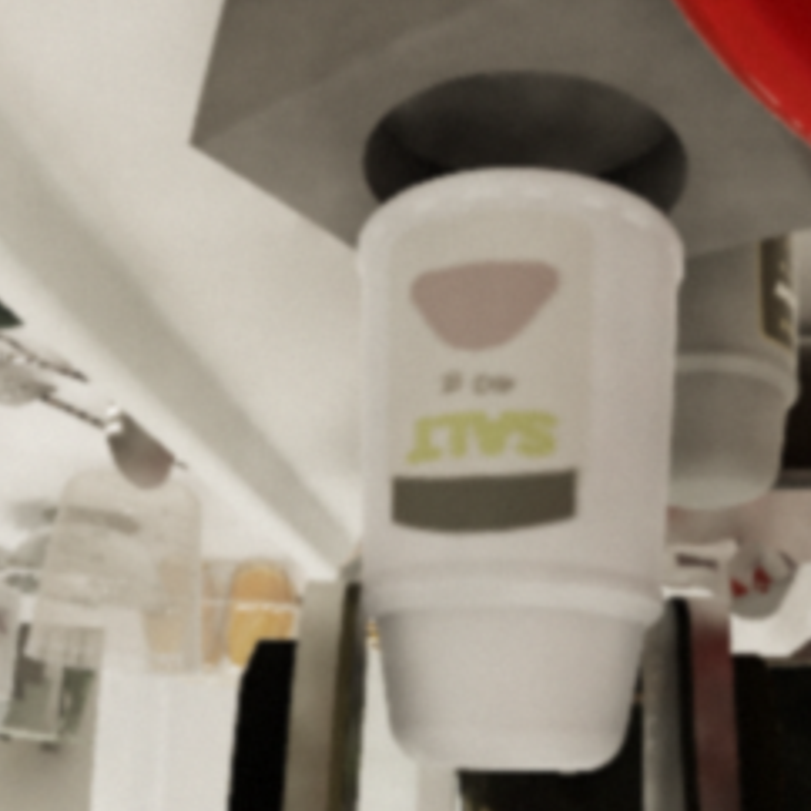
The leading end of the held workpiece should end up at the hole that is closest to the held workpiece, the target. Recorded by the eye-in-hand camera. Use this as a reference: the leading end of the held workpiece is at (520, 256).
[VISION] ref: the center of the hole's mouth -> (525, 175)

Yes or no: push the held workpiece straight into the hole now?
Yes. It's lined up and straight, so slide it straight in.
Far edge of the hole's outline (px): (523, 256)
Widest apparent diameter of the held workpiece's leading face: 324 px
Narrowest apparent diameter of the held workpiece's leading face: 159 px
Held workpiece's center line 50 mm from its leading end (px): (510, 606)
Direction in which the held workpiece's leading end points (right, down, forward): [0.03, -0.97, 0.23]
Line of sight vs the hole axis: 55 degrees
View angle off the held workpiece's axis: 60 degrees
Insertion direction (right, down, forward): [0.04, -0.97, 0.25]
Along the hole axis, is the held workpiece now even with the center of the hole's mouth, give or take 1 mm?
No
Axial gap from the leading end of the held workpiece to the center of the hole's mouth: 14.6 mm
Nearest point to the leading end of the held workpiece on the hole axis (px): (523, 257)
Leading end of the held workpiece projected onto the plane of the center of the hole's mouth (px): (522, 174)
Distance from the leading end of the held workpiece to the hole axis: 0.5 mm
